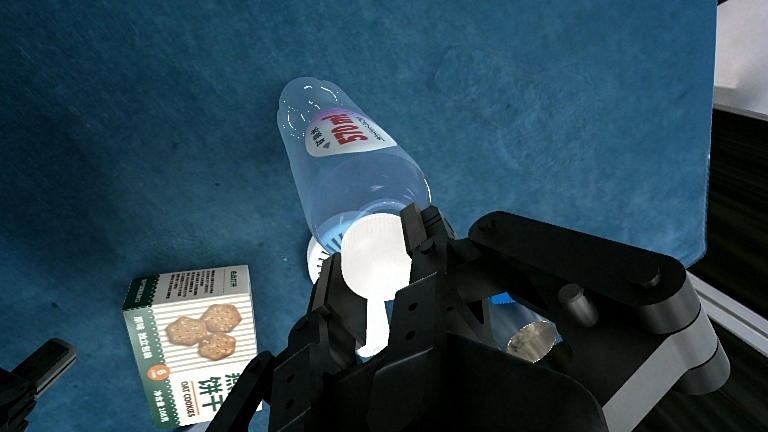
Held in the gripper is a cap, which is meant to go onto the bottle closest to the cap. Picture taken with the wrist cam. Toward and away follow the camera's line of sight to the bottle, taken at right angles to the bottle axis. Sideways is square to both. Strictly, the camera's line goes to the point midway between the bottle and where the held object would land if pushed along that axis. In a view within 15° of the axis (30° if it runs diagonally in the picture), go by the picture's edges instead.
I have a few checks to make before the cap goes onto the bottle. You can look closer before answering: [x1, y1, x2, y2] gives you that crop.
[300, 150, 490, 340]
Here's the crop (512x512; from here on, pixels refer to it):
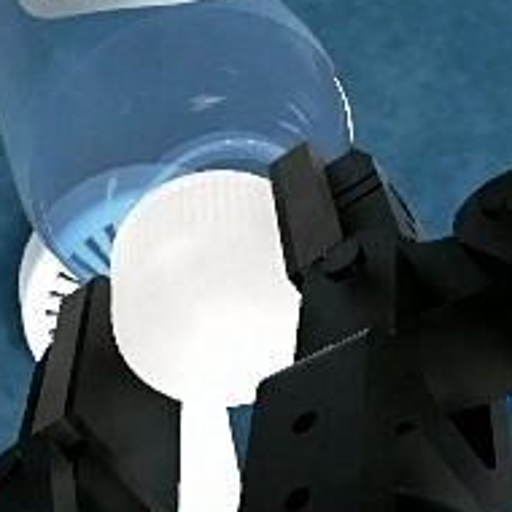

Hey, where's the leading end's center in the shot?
(218, 264)

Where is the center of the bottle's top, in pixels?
(227, 229)

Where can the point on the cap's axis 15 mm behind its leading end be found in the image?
(224, 322)

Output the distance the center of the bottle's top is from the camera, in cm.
18.7 cm

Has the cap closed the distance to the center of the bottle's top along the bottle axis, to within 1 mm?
no

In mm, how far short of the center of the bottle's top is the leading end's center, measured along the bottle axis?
13 mm

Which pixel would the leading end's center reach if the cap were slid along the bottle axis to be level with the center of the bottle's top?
(196, 224)

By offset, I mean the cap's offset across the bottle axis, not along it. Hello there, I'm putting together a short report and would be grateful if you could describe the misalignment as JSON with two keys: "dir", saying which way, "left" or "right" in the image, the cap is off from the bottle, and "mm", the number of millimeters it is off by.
{"dir": "left", "mm": 4}

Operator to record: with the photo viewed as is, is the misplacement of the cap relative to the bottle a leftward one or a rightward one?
Leftward

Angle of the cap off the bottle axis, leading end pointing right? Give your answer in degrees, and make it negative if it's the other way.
12.0

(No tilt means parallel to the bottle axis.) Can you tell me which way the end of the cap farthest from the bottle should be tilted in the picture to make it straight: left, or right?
Right

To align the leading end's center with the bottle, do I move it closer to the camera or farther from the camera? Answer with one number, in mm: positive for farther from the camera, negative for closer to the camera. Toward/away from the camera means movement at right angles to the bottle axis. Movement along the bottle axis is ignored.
4

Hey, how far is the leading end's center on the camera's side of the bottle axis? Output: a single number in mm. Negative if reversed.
4

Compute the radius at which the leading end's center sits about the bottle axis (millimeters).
5 mm
